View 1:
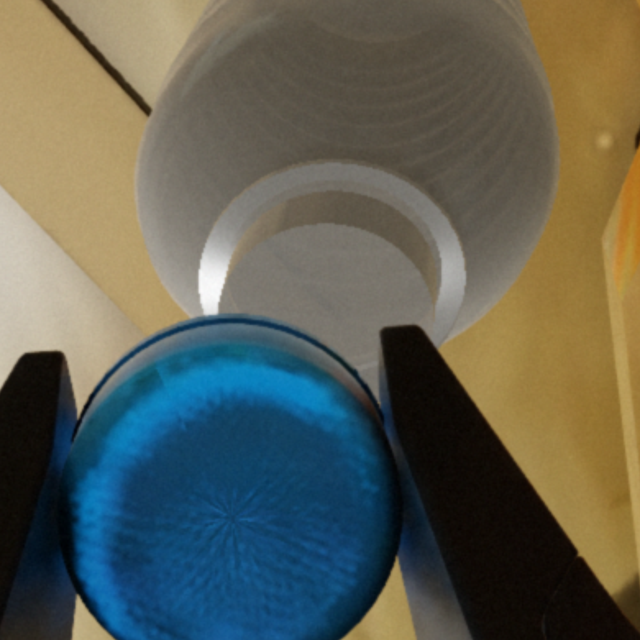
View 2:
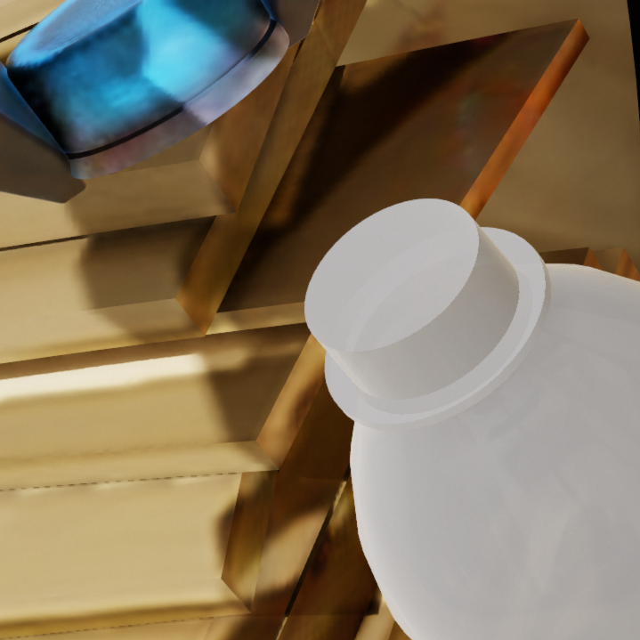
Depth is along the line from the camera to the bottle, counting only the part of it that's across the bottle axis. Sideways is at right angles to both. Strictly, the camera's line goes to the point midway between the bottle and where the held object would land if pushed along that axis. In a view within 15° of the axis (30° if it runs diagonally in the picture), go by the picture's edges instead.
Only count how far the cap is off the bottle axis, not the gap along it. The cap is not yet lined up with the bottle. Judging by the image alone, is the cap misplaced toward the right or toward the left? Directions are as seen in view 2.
Toward the left
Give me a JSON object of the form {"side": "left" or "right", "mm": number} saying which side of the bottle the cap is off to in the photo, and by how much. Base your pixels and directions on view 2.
{"side": "left", "mm": 8.4}
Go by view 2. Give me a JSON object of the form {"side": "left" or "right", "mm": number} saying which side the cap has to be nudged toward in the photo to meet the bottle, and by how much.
{"side": "right", "mm": 8.4}
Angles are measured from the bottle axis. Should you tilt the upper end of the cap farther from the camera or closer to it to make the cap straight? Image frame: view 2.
closer
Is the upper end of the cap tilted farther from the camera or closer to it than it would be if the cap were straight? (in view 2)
farther
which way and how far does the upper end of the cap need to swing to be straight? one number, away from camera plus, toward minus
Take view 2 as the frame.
-18.6°
